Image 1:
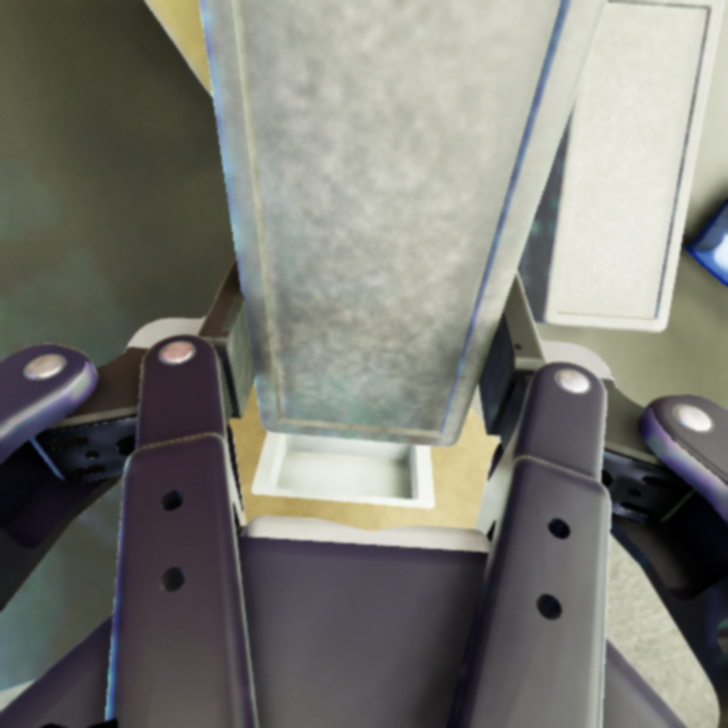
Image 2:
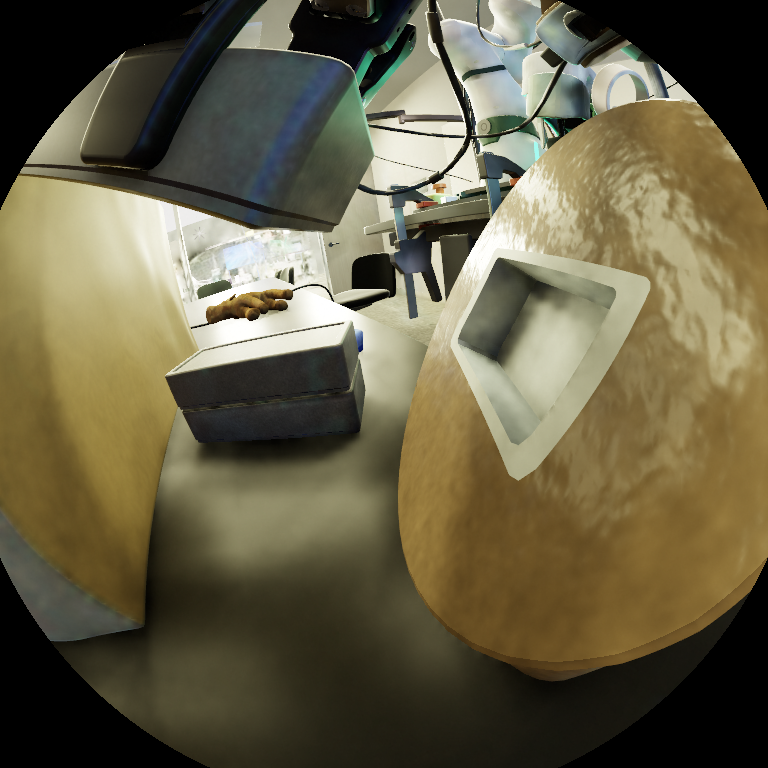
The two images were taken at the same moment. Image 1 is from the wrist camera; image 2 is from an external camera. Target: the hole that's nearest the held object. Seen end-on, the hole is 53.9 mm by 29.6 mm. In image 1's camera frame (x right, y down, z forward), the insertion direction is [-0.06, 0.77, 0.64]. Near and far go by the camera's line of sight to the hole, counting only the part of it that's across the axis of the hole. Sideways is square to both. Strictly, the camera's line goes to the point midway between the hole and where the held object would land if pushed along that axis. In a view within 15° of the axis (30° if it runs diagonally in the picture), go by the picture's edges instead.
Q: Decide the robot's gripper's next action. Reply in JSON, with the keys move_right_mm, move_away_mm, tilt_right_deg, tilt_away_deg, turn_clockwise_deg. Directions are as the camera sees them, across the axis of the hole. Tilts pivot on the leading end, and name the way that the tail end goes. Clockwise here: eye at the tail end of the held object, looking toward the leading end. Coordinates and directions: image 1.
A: {"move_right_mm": -3.8, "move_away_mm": 15.1, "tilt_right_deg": 0, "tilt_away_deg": 4, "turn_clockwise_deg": 0}
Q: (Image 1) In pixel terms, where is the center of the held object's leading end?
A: (362, 403)
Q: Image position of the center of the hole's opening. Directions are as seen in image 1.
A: (346, 460)
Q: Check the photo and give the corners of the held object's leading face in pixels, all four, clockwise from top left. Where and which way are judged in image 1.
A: (283, 363), (446, 377), (454, 450), (263, 434)
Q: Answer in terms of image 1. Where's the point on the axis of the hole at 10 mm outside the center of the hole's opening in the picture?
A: (347, 443)
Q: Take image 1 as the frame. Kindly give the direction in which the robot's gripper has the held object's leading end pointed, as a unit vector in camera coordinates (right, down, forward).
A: [-0.06, 0.72, 0.69]
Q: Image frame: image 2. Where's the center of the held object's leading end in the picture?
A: (341, 175)
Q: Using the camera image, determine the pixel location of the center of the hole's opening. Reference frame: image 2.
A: (508, 323)
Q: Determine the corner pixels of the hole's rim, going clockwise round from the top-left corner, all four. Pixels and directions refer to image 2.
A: (497, 256), (620, 289), (516, 454), (455, 340)
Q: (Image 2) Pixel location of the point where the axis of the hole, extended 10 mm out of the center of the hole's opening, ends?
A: (470, 303)
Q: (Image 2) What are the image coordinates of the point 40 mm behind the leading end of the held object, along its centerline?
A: (199, 139)
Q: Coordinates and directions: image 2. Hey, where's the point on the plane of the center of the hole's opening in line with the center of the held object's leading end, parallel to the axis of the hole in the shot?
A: (530, 262)
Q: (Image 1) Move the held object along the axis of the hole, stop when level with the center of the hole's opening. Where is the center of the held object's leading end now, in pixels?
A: (354, 495)
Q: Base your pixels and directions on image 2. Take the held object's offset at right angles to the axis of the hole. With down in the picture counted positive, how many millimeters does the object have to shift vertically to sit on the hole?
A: 14.9 mm
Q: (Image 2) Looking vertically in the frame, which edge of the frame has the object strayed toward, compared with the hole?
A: The top edge
